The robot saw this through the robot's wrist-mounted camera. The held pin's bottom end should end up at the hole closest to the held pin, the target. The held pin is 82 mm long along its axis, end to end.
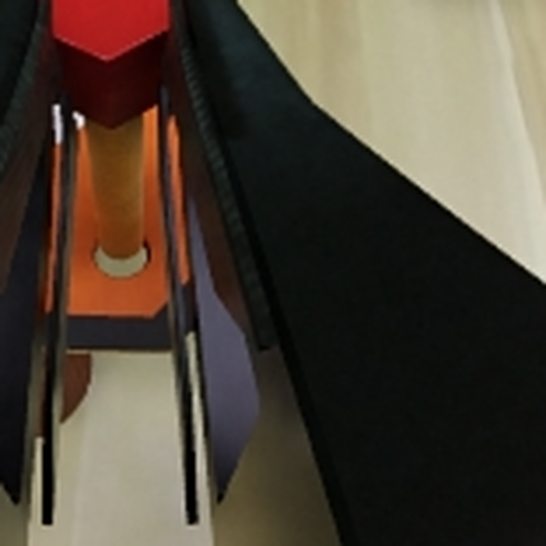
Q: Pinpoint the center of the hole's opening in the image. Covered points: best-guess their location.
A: (120, 253)
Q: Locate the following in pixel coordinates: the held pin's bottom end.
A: (121, 243)
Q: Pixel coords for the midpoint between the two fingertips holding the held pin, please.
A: (108, 7)
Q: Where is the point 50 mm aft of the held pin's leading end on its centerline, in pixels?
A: (114, 127)
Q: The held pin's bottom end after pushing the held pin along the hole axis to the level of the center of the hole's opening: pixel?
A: (121, 245)
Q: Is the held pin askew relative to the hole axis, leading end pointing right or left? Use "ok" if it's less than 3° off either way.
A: ok
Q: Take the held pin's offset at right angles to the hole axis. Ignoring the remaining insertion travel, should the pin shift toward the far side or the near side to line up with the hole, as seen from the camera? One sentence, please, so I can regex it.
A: It should shift toward the near side.
